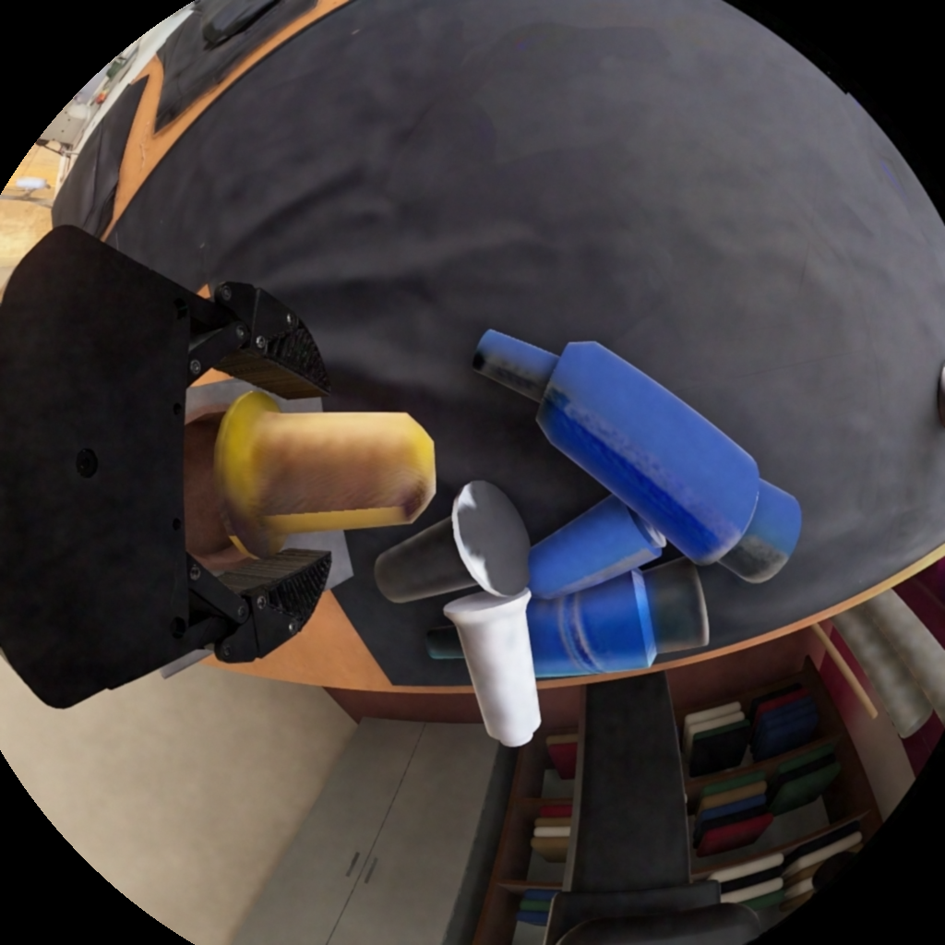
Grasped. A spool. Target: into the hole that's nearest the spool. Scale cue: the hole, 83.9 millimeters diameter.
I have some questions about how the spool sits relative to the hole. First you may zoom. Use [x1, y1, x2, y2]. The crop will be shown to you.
[100, 320, 550, 770]
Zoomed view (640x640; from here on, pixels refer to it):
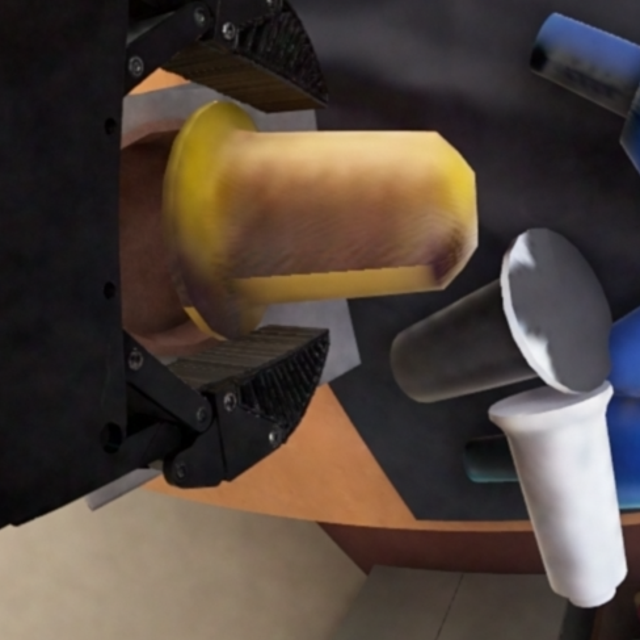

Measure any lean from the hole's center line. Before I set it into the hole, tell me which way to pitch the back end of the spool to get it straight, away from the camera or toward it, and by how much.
Toward the camera by 32°

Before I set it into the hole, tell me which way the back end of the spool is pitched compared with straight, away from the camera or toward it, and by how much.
Away from the camera by 32°

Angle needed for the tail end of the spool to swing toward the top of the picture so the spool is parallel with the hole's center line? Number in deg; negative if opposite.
0

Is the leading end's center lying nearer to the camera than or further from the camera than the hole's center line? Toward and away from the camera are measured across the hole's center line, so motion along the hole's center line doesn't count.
Further

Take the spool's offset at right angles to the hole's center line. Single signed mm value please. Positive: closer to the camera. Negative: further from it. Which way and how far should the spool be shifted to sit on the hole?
5

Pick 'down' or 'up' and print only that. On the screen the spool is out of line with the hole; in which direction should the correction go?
down

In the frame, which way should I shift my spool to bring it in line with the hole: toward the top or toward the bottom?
bottom

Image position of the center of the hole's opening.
[181, 237]

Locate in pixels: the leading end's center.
[226, 220]

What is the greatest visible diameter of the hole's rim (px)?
215 px

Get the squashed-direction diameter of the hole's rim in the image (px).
181 px

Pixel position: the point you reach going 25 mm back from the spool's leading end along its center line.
[288, 217]

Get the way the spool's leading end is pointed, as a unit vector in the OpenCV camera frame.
[-1.00, 0.05, -0.07]

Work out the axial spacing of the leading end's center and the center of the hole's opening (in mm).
30 mm

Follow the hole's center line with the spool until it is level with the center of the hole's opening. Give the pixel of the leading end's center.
[191, 223]

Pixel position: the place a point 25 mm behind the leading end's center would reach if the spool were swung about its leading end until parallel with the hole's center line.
[262, 218]
